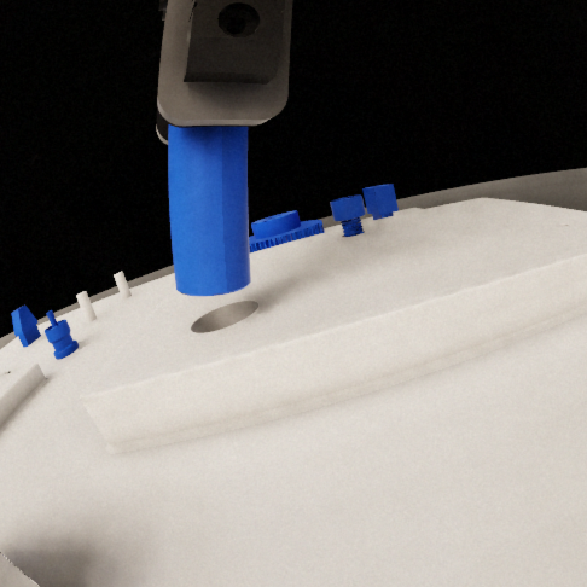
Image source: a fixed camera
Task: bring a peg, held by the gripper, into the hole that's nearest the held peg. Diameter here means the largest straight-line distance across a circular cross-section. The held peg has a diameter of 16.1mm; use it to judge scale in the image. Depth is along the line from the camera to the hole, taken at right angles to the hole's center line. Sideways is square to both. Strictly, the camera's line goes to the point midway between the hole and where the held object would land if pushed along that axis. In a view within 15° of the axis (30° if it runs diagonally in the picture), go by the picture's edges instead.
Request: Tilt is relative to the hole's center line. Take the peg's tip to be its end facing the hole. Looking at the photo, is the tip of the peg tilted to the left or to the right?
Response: To the left.
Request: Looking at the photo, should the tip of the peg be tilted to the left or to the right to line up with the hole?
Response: To the right.
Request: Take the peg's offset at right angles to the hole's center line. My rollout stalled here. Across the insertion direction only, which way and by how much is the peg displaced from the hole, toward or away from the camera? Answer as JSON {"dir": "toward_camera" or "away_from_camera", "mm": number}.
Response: {"dir": "toward_camera", "mm": 5.6}
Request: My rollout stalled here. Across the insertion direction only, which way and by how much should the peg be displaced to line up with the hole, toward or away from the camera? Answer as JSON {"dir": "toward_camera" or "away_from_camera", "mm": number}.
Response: {"dir": "away_from_camera", "mm": 5.6}
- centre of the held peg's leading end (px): [213, 285]
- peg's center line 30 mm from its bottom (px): [208, 140]
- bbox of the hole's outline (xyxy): [190, 300, 258, 332]
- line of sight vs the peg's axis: 75.4°
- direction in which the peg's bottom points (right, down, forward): [-0.02, 0.94, 0.33]
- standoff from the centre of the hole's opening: 8.5 mm
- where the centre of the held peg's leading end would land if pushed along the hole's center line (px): [226, 322]
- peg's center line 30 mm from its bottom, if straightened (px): [173, 148]
